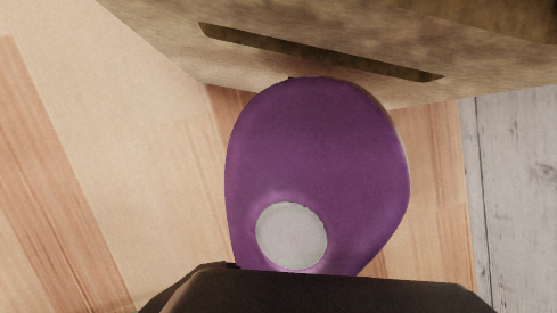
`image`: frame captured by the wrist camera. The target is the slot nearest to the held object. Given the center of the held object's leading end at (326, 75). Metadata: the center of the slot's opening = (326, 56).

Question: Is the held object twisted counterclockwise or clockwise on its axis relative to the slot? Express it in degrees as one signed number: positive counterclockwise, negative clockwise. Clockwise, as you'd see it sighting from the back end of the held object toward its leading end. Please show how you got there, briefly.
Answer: Across its leading end, its midline runs from (290, 71) to (363, 80)
Matched to the slot, that would run from (288, 71) to (362, 79)
So it's rolled about 22° counterclockwise
So: 22
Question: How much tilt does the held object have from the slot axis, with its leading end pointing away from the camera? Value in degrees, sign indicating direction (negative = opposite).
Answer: -10
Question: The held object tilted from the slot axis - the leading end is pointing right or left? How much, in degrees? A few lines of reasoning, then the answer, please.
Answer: Leading end at (326, 75)
30 mm back along its center line: (313, 210)
If it were straight, that would be at (305, 216)
The difference has a component of 7.2 px right
At about 4.29 px/mm, that's 7.2 / 4.29 = 1.7 mm
Its back end leans asin(1.7 / 30) = 3° that way, so its leading end points left
So: Left, 3°
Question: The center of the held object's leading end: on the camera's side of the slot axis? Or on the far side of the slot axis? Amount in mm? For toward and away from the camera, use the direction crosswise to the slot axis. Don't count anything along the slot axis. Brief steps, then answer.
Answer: Leading end at (326, 75), slot at (326, 56)
Gap along the axis ≈ 2.1 mm
Pushed straight in, it lands at (327, 65)
Its miss has a component of 8.3 px away from the camera
Scale that way ≈ 1.15 px/mm
Offset = 8.3 / 1.15 = 7.2 mm
So: Far side, 7.2 mm
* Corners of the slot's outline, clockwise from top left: (196, 20), (448, 76), (422, 83), (205, 37)
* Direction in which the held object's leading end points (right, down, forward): [0.10, -0.91, -0.41]
